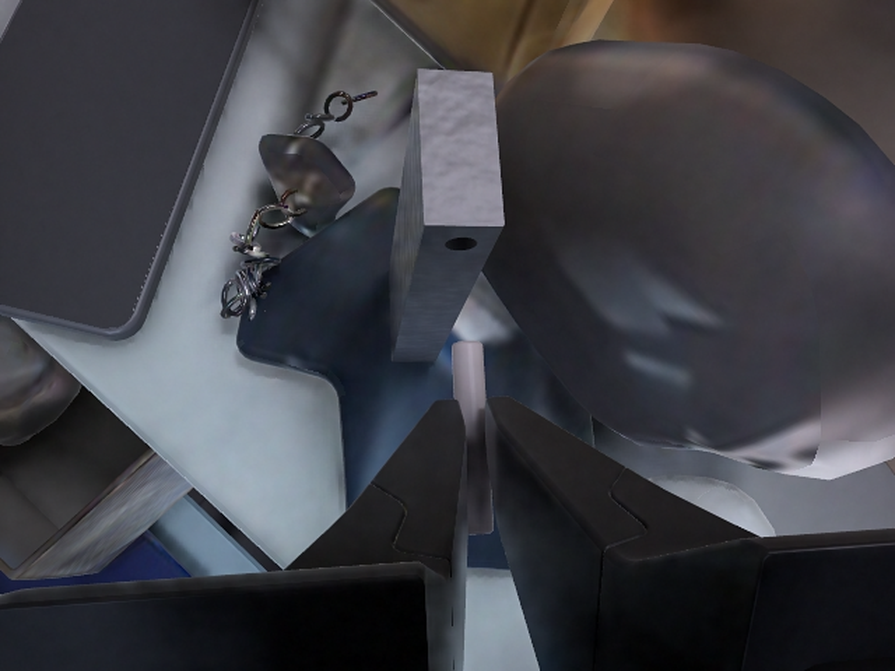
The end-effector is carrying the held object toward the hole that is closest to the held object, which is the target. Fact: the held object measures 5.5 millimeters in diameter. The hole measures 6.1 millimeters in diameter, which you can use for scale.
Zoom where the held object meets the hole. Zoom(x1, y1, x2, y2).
zoom(200, 180, 640, 620)
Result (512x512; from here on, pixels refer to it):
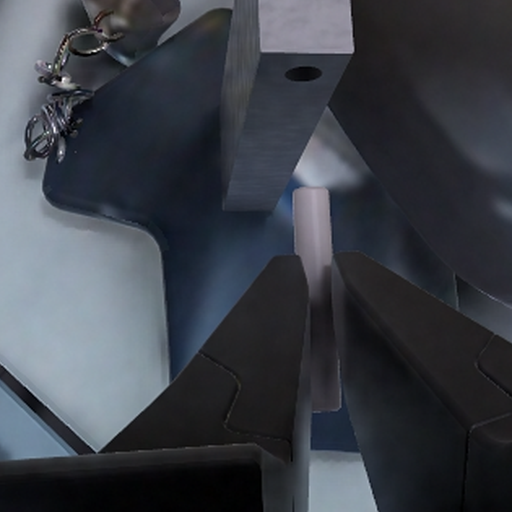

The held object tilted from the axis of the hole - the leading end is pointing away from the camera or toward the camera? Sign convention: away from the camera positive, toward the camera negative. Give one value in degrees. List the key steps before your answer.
If it were straight, the held object would be seen about 75° from end-on
It's seen about 79° from end-on
Its tail end leans 79 - 75 = 4° away from the camera, so its leading end points toward the camera
So: -4
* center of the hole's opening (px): (303, 74)
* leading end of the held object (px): (310, 189)
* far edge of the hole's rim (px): (303, 81)
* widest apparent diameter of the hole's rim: 38 px
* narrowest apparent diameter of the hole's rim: 16 px
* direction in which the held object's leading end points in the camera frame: [-0.05, -0.98, 0.20]
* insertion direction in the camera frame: [-0.05, -0.96, 0.27]
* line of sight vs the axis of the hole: 66°
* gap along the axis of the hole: 19.9 mm
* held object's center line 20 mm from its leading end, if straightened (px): (318, 320)
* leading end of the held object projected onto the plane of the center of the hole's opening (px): (303, 70)
